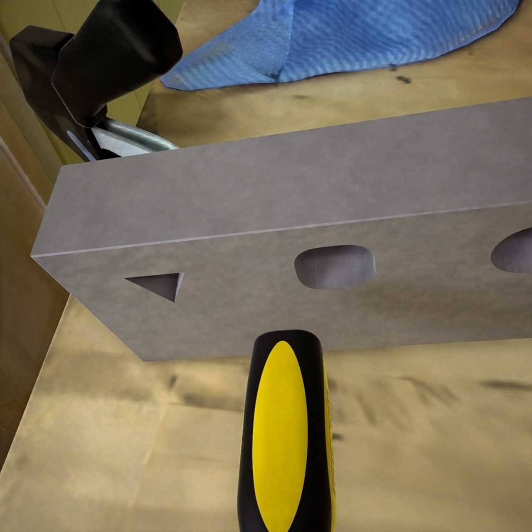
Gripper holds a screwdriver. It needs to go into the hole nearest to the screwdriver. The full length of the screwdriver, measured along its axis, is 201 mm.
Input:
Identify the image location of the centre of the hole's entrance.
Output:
[335, 268]
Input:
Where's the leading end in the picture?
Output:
[288, 340]
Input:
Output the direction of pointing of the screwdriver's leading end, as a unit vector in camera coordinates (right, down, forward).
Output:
[0.04, -0.79, 0.61]
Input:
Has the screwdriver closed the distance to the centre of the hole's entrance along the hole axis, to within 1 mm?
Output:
No
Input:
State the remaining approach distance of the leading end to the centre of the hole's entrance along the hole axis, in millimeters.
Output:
26 mm
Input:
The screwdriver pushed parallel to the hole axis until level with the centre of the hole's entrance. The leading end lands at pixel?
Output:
[289, 276]
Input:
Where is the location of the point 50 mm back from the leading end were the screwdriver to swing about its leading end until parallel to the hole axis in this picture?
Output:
[288, 502]
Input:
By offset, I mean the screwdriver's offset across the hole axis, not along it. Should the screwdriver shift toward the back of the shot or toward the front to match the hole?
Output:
Toward the front
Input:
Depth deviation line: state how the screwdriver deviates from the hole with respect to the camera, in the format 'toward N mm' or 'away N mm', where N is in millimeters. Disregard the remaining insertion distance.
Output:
away 5 mm
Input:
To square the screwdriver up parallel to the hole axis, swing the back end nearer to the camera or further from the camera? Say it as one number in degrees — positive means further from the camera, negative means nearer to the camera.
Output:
4.3
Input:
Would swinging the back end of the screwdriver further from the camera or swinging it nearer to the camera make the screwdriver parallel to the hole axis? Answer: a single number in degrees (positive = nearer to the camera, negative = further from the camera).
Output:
-4.3
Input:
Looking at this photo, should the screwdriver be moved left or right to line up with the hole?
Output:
It should be moved right.
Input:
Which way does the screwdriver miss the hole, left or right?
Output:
left
